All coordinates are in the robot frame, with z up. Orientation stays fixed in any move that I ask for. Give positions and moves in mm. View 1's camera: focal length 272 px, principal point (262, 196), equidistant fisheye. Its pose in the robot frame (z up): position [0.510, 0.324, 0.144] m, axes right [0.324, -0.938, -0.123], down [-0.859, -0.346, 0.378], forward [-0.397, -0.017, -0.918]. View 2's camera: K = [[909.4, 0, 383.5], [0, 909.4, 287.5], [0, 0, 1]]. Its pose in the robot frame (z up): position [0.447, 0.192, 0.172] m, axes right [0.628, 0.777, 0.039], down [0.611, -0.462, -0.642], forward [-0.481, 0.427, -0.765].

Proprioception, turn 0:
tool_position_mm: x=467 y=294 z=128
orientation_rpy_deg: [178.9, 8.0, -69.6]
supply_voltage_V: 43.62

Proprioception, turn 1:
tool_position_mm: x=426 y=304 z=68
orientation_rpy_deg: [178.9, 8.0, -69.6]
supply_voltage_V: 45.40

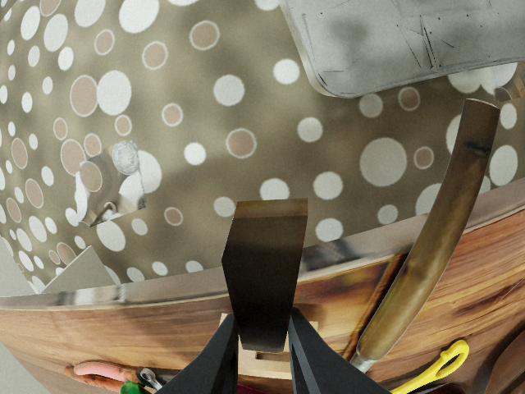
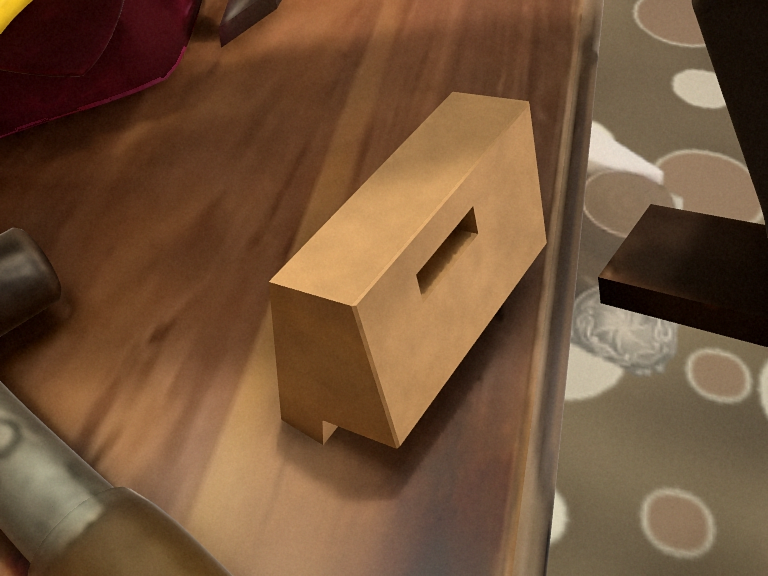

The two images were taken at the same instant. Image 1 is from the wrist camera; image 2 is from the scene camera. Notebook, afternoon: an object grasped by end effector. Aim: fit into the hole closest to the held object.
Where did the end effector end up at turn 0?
x=467 y=294 z=128
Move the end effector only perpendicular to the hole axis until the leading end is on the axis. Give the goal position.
x=429 y=300 z=62
